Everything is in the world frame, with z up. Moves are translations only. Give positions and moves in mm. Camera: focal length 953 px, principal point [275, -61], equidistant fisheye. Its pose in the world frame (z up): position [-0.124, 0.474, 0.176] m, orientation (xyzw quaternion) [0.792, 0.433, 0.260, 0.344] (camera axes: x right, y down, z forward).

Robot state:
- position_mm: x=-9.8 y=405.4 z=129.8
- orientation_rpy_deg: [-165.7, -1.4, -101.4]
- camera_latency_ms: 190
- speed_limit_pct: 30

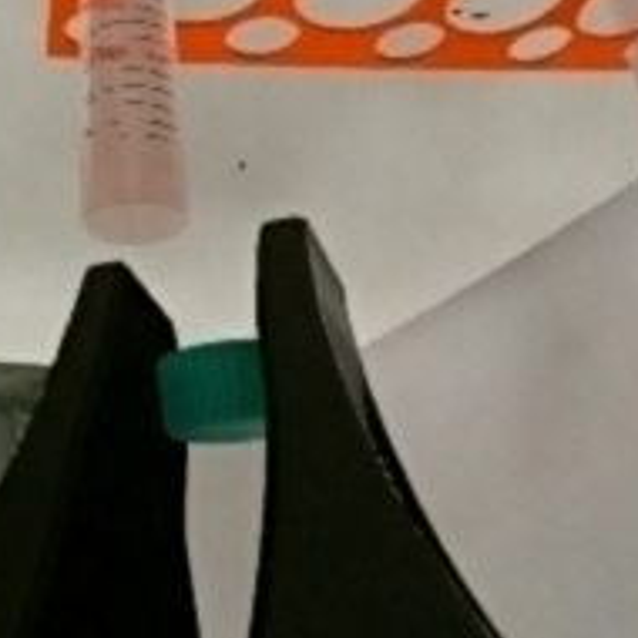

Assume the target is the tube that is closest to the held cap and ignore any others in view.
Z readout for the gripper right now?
129.8 mm
